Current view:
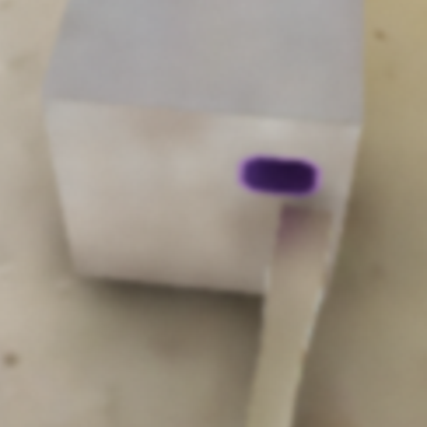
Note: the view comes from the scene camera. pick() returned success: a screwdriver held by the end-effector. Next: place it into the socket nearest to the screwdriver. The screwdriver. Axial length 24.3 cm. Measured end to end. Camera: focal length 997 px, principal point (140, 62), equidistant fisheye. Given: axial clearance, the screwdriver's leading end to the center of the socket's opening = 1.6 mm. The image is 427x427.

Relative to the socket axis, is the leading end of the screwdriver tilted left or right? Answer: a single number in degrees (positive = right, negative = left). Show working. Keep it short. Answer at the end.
Leading end at (307, 209)
30 mm back along its center line: (275, 386)
If it were straight, that would be at (293, 392)
The difference has a component of 18.4 px left
At about 7.49 px/mm, that's 18.4 / 7.49 = 2.5 mm
Its back end leans asin(2.5 / 30) = 5° that way, so its leading end points right
=> 5
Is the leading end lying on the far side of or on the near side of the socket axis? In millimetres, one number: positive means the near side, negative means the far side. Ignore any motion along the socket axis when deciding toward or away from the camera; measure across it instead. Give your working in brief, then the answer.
Leading end at (307, 209), socket at (279, 176)
Gap along the axis ≈ 1.6 mm
Pushed straight in, it lands at (308, 200)
Its miss has a component of 22.5 px to the far side
Scale that way ≈ 3.94 px/mm
Offset = 22.5 / 3.94 = 5.7 mm
=> -5.7
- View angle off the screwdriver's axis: 53°
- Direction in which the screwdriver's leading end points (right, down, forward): [0.24, -0.69, 0.68]
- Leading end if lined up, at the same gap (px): (278, 185)
